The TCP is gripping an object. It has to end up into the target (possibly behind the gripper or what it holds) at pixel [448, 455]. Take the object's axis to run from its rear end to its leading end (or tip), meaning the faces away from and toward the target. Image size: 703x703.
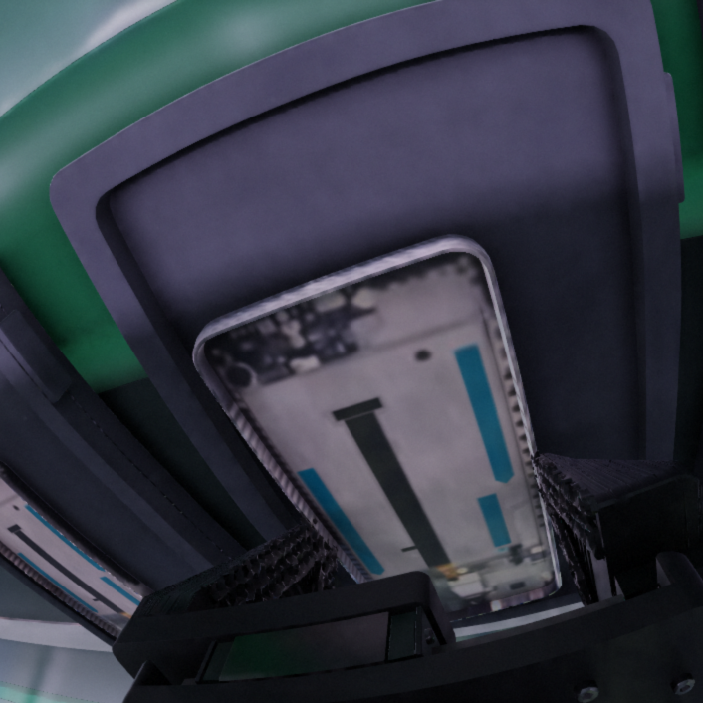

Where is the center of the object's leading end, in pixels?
(425, 494)

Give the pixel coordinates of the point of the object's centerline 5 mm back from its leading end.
(427, 506)

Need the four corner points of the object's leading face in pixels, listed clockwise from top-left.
(187, 328), (477, 222), (559, 577), (399, 618)

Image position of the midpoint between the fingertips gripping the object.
(428, 504)

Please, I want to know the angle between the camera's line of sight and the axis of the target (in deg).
45°

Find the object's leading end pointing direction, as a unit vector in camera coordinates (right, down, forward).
[-0.08, -0.60, 0.80]

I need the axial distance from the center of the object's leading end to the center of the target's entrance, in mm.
6.2 mm

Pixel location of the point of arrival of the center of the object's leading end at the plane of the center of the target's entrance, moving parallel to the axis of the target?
(424, 480)

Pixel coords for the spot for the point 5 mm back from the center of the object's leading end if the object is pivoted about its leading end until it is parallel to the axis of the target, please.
(426, 506)

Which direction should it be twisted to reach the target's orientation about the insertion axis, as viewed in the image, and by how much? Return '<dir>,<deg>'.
clockwise,2

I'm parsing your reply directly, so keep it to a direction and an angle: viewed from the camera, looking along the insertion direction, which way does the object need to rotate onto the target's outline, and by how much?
clockwise 2°

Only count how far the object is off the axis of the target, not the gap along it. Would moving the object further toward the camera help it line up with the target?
Yes

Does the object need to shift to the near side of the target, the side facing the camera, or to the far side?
near

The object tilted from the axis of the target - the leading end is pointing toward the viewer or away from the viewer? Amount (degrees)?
Toward, 1°

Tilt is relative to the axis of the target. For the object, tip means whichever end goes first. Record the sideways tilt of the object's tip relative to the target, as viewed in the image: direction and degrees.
Left, 3°

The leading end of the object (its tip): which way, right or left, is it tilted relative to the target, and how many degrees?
Left, 3°

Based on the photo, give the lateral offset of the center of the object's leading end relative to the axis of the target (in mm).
13.9 mm
